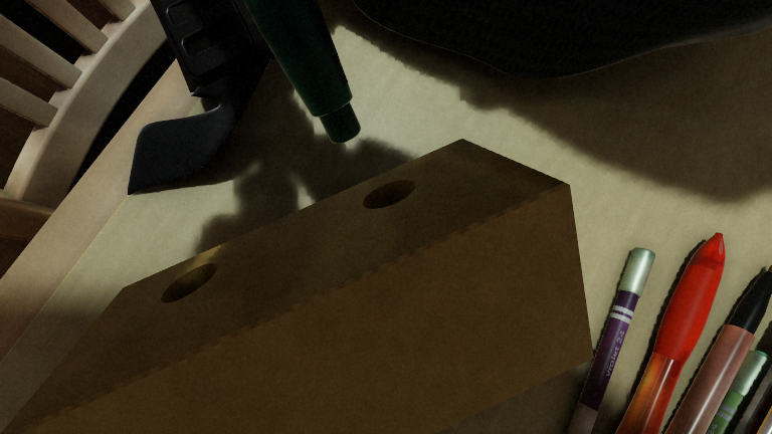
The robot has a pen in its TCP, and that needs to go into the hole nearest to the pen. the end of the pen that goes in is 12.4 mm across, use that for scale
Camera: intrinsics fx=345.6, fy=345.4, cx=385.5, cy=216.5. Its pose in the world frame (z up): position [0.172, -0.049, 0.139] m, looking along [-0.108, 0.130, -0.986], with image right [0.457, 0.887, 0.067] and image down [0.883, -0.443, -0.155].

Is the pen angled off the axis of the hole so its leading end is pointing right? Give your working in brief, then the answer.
Leading end at [347, 138]
20 mm back along its center line: [306, 53]
If it were straight, that would be at [310, 52]
The difference has a component of 4.4 px left
At about 4.65 px/mm, that's 4.4 / 4.65 = 0.9 mm
Its tail end leans asin(0.9 / 20) = 3° that way, so its leading end points right
So: yes
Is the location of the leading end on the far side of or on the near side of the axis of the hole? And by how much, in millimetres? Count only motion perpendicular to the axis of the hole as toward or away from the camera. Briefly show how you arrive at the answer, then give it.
Leading end at [347, 138], hole at [388, 193]
Gap along the axis ≈ 14.2 mm
Pushed straight in, it lands at [369, 188]
Its miss has a component of 11.8 px to the far side
Scale that way ≈ 1.47 px/mm
Offset = 11.8 / 1.47 = 8.0 mm
So: far side, 8.0 mm
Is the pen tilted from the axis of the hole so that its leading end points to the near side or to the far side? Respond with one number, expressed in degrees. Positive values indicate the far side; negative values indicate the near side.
2
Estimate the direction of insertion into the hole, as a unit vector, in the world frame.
[0.85, 0.00, -0.53]
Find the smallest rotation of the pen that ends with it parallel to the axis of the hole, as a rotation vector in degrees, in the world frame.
[-2, -2, -3]
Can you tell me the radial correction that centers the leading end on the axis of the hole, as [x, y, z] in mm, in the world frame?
[4.6, 2.6, 7.3]
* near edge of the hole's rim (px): [393, 204]
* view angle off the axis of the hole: 68°
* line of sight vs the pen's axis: 77°
